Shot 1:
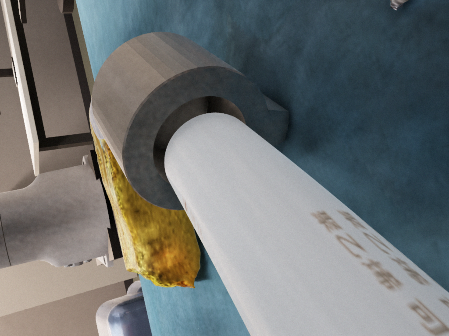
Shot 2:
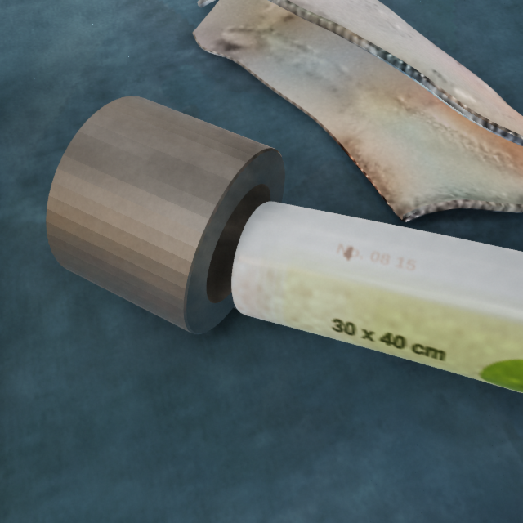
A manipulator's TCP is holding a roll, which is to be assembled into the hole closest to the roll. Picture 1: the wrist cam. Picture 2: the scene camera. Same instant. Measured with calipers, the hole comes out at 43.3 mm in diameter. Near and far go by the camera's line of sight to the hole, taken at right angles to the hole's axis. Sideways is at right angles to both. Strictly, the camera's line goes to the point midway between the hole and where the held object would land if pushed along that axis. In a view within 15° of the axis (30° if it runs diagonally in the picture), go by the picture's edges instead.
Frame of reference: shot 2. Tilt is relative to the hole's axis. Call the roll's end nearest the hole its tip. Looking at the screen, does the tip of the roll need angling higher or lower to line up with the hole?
Higher
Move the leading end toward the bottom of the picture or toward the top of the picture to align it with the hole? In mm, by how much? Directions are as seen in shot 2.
2 mm up
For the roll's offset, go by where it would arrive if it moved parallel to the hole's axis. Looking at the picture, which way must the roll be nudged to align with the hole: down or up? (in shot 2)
Up
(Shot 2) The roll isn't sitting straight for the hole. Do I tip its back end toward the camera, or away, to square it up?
Away
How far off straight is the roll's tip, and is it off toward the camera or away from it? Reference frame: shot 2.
4°, away from the camera
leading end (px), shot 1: (209, 156)
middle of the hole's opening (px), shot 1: (202, 145)
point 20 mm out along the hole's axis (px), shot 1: (224, 168)
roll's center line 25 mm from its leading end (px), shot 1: (231, 183)
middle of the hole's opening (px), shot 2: (240, 244)
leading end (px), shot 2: (254, 257)
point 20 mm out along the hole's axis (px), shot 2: (293, 268)
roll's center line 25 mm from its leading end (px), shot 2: (326, 275)
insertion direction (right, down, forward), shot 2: [-0.88, -0.40, 0.26]
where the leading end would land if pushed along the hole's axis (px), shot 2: (237, 249)
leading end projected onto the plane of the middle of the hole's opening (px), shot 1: (202, 149)
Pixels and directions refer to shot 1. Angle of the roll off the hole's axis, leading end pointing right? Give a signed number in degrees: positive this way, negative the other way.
2
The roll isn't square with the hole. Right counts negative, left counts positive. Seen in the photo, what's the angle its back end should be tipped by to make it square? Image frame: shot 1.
-2°
